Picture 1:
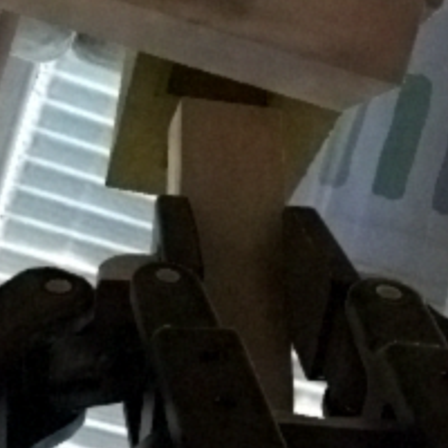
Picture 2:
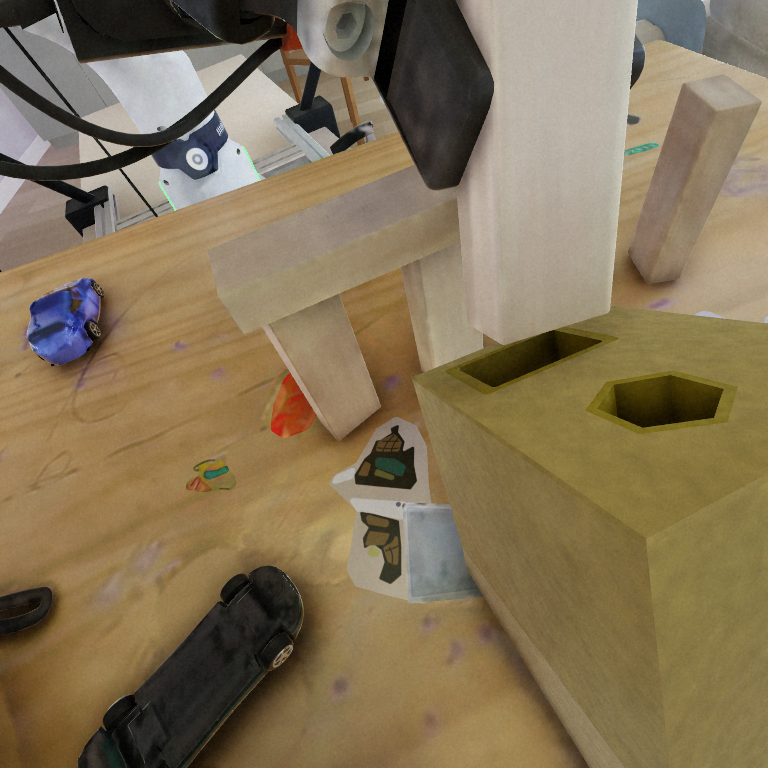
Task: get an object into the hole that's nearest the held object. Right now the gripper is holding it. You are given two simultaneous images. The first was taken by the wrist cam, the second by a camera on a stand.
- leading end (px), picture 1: x=223, y=117
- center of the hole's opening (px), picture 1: x=224, y=79
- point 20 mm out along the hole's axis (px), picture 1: x=222, y=139
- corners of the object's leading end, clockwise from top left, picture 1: x=181, y=95, x=282, y=108, x=262, y=138, x=168, y=126
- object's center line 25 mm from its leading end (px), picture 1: x=224, y=207
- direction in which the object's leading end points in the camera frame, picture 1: [0.08, -0.90, 0.42]
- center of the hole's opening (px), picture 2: x=526, y=355
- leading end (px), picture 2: x=535, y=319
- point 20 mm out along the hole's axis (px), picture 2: x=509, y=268
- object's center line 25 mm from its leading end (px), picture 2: x=536, y=189
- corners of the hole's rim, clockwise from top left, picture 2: x=456, y=368, x=552, y=329, x=604, y=340, x=493, y=387
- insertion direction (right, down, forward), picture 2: [0.29, 0.89, 0.34]
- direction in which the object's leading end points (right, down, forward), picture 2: [0.17, 0.86, 0.48]
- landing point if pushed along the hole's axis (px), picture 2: x=542, y=357
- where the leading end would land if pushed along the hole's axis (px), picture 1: x=224, y=92

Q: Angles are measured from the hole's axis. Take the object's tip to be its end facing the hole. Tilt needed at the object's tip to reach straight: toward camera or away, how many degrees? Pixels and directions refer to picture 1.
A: Away, 11°

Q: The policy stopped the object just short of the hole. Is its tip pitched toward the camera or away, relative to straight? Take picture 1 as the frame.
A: Its tip is pitched toward the camera.

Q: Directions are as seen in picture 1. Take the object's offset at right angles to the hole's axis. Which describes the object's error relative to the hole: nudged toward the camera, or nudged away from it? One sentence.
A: It's nudged away from the camera.

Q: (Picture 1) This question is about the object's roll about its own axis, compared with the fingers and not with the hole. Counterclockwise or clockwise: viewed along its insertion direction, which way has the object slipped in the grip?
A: It has slipped clockwise in the grip.

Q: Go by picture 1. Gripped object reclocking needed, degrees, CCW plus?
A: +5°

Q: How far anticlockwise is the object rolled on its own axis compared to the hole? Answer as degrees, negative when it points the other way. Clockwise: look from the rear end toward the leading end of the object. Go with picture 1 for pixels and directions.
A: -1

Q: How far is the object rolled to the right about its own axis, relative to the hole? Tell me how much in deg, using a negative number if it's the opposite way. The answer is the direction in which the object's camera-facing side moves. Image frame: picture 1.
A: 1

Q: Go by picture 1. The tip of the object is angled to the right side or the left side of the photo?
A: It is angled to the left side.

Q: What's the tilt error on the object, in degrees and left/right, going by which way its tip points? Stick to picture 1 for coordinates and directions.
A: 2° left
